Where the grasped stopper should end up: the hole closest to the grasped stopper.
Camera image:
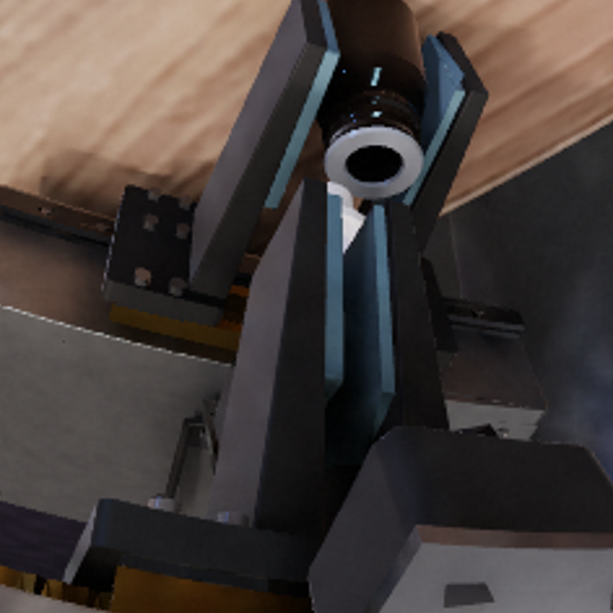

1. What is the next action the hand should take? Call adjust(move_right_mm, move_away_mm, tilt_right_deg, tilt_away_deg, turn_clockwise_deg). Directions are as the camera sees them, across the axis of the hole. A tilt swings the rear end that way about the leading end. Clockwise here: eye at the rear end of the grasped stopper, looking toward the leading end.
adjust(9.4, -6.4, -1, 5, 0)
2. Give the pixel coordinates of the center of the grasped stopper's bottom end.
(326, 201)
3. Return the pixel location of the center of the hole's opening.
(374, 166)
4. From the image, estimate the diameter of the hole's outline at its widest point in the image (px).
57 px
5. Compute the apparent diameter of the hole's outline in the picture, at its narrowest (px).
39 px
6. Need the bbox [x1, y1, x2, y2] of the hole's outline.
[345, 146, 402, 186]
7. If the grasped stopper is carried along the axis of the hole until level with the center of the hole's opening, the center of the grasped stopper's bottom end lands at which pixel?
(326, 191)
